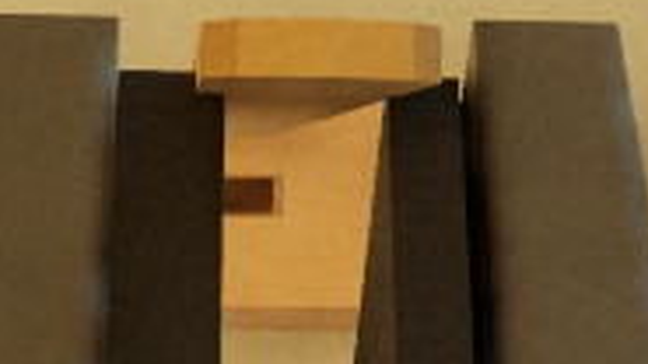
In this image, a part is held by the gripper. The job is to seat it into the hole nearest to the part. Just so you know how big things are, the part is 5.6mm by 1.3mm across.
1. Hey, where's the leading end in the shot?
[223, 128]

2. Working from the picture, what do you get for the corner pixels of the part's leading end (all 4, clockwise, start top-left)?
[191, 118], [256, 119], [255, 138], [191, 136]

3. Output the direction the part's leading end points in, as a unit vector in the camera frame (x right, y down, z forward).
[-0.09, 0.11, 0.99]

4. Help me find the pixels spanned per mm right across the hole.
14.2

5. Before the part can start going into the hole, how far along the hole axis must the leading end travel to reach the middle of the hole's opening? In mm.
Can't tell exactly when looking along the axis: probably 0 to 9 mm. A side view would help.

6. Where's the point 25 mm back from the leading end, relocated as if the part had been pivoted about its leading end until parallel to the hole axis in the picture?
[175, 78]

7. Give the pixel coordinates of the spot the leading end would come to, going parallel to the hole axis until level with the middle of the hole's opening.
[227, 131]

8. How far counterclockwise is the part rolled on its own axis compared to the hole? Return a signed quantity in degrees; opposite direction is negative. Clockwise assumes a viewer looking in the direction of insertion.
0

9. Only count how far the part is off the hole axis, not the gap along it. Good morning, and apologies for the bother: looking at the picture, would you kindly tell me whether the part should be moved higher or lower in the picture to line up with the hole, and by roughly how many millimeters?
Lower, by 4.5 mm

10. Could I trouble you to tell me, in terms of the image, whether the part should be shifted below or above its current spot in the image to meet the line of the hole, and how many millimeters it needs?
Below, 4.5 mm

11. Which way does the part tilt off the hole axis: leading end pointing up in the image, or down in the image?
Up

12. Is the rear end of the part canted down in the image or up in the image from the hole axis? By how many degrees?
Down, 6 degrees

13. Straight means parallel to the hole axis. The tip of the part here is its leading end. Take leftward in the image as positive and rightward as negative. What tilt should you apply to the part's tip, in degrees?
-8°

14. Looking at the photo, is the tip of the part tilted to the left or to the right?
To the left.

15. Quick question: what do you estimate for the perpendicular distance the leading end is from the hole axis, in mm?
4.5 mm
